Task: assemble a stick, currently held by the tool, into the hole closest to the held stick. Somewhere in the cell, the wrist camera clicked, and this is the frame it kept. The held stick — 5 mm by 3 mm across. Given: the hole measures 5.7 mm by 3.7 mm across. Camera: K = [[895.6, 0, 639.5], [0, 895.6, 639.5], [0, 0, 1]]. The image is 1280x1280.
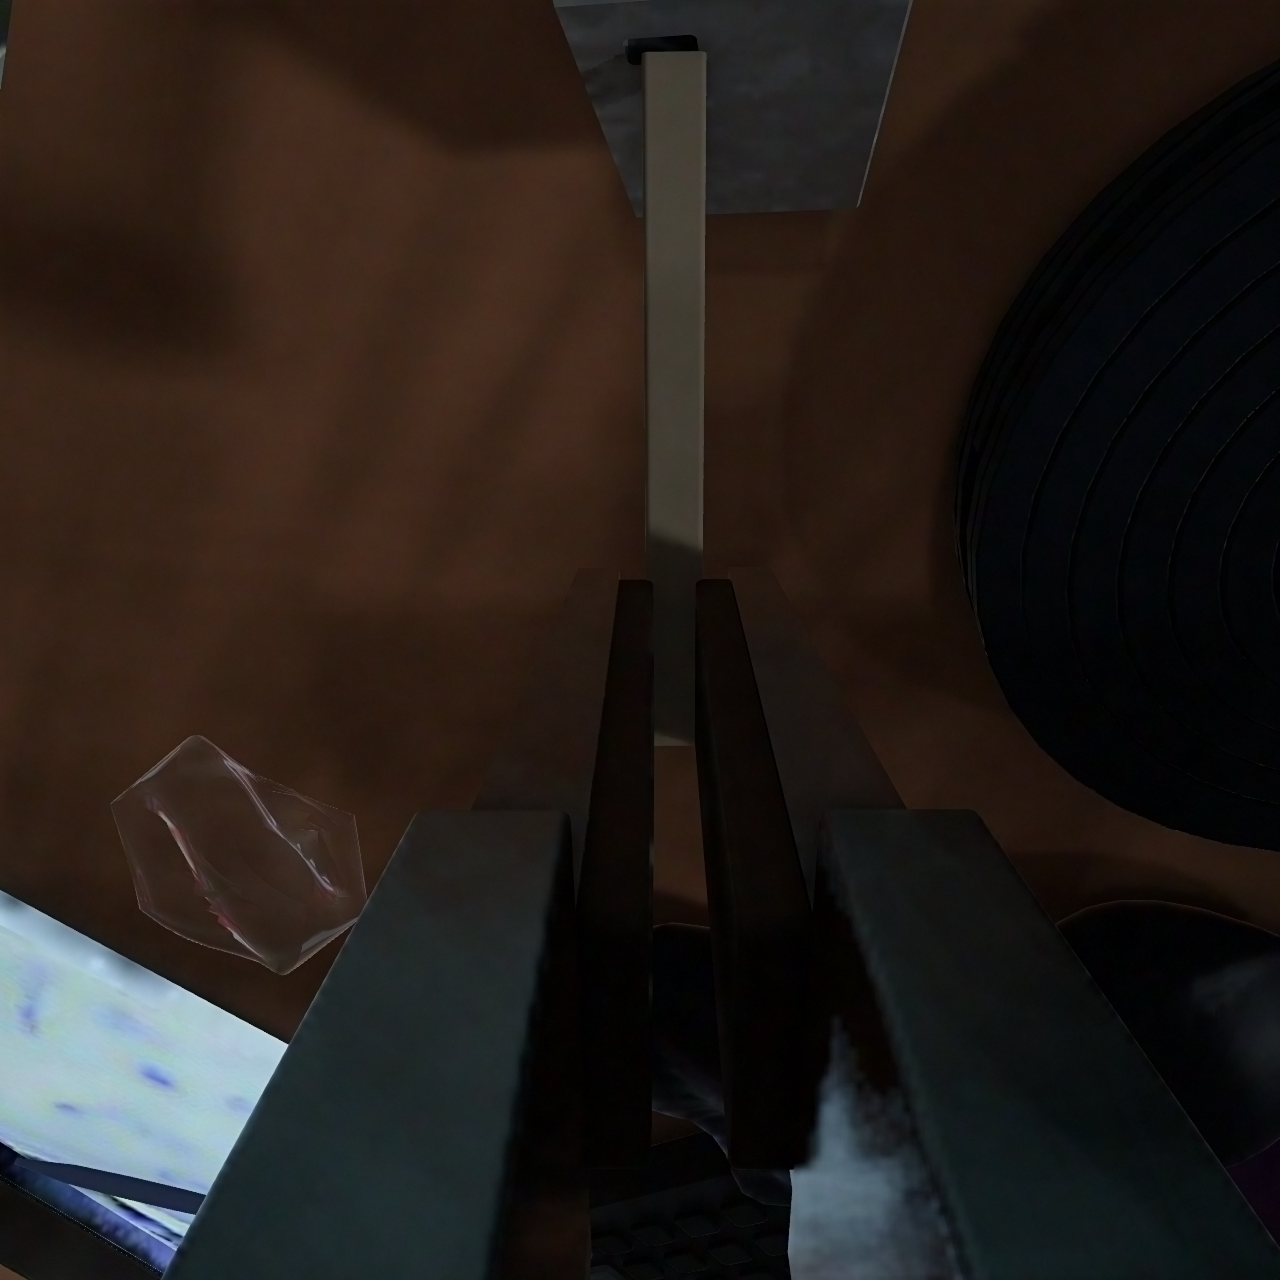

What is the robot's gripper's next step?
Tilt the stick's tail end 8° nearer to the camera, pivoting on its leading end. Roll it 8° anticlockwise, as seen from its tail end. Move the stick 0.9 mm to the left. Then slide it straight in.

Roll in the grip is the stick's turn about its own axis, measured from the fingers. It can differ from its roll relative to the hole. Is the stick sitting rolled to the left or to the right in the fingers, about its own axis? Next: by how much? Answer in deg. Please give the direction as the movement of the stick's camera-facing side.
1° right
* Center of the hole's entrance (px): (661, 50)
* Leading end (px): (673, 59)
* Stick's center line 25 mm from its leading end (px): (673, 390)
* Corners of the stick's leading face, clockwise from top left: (641, 51), (706, 51), (704, 66), (641, 66)
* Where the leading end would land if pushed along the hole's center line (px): (673, 51)
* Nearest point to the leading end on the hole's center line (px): (661, 57)
